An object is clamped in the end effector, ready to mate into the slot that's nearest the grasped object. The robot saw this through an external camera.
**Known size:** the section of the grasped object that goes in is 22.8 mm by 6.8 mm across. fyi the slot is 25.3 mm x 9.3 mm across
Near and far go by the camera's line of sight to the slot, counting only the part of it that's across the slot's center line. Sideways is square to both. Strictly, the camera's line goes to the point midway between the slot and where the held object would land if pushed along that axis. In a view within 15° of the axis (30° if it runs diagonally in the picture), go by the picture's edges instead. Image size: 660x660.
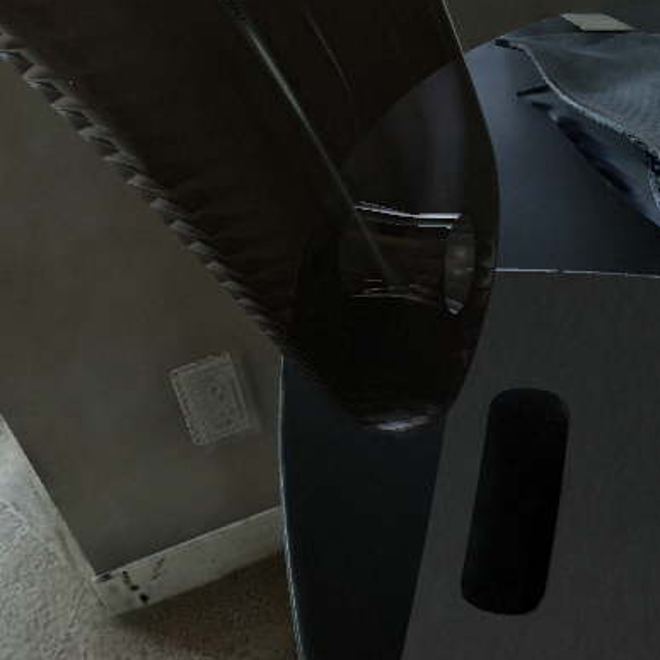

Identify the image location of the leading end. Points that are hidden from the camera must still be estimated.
(444, 329)
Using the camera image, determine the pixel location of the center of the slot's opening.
(517, 497)
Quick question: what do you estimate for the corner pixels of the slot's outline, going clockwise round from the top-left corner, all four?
(491, 385), (572, 391), (539, 621), (455, 606)
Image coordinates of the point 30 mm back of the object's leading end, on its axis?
(285, 24)
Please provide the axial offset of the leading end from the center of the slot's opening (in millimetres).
31.8 mm
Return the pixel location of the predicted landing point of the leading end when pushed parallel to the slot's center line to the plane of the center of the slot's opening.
(524, 471)
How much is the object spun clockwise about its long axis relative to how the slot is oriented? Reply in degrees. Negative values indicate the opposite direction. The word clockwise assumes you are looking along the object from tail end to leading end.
7
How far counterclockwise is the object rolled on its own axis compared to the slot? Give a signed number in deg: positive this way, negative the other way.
-7
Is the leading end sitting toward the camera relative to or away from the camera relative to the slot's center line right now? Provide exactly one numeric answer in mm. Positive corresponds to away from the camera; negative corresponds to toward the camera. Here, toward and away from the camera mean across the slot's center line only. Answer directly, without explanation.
2.1
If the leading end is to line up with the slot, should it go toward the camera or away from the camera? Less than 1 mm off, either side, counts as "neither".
toward
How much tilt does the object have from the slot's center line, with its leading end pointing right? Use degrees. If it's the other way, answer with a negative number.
-4
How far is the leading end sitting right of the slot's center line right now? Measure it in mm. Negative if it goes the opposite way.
2.0
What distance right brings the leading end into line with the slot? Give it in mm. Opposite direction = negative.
-2.0
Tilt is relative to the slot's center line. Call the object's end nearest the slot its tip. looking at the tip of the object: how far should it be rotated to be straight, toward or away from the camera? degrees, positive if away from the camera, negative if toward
-3°
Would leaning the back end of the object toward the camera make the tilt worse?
Yes
